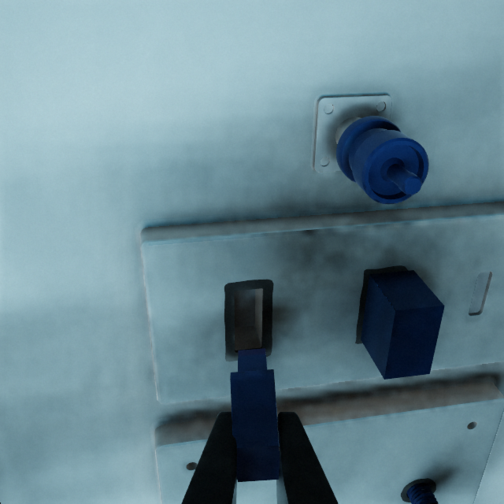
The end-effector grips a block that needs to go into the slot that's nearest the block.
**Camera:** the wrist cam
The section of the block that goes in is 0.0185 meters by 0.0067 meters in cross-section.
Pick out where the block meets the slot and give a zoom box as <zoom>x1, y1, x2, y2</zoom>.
<zoom>110, 224, 390, 504</zoom>
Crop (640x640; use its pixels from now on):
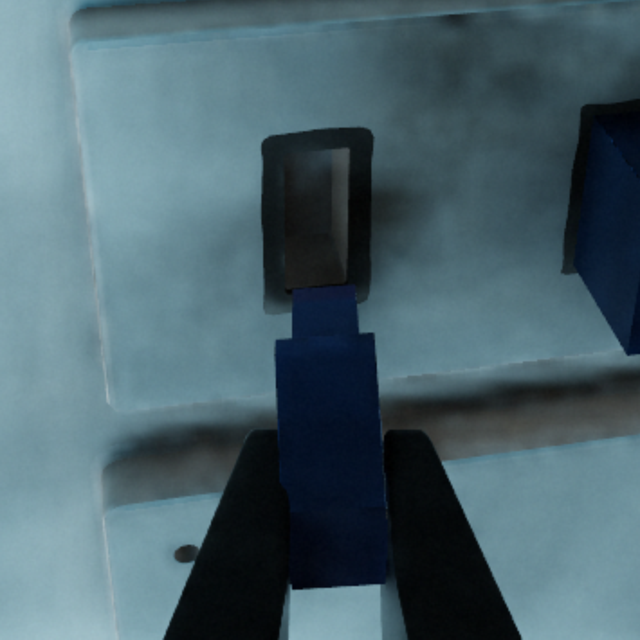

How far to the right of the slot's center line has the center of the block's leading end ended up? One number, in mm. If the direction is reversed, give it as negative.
-2.5

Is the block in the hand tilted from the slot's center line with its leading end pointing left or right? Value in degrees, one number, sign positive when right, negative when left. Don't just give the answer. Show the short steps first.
Leading end at (330, 355)
20 mm back along its center line: (335, 498)
If it were straight, that would be at (369, 501)
The difference has a component of 31.8 px left
At about 10.74 px/mm, that's 31.8 / 10.74 = 3.0 mm
Its rear end leans asin(3.0 / 20) = 9° that way, so its leading end points right
Final answer: 9

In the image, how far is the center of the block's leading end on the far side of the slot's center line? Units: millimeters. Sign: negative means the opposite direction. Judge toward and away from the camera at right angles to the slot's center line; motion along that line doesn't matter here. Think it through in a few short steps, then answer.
Leading end at (330, 355), slot at (317, 223)
Gap along the axis ≈ 10.2 mm
Pushed straight in, it lands at (314, 294)
Its miss has a component of 68.1 px to the far side
Scale that way ≈ 6.9 px/mm
Offset = 68.1 / 6.9 = 9.9 mm
Final answer: 9.9

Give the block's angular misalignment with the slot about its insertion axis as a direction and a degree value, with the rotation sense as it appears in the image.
anticlockwise 4 deg

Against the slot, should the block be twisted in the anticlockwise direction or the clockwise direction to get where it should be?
clockwise

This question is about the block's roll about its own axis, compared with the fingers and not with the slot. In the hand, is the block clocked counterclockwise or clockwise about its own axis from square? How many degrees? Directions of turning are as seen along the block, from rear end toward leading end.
Counterclockwise, 6°

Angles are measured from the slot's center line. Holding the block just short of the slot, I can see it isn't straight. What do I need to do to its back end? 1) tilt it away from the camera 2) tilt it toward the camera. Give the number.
1

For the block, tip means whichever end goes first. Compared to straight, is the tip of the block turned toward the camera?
No
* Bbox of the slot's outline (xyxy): [283, 146, 351, 295]
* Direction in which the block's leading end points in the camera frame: [-0.02, -0.45, 0.89]
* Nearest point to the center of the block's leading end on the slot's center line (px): (334, 281)
